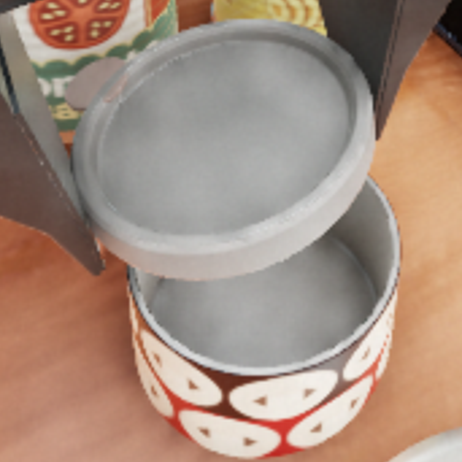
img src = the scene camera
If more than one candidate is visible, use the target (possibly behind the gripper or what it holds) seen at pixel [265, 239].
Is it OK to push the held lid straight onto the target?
Not yet. Swing the held lid's tail end 9.2° right, pivoting on its bottom. Move the held lid 0.008 m right and 0.009 m toward the camera. Then slide it straight on.
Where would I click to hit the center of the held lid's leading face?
(228, 145)
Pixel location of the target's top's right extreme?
(401, 232)
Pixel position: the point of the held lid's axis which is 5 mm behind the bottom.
(225, 130)
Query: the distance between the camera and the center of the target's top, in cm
22.0 cm
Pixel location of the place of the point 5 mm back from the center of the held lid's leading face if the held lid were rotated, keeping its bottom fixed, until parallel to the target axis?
(228, 130)
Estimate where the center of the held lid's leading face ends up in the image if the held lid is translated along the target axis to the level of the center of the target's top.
(229, 207)
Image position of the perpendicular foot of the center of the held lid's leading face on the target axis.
(267, 176)
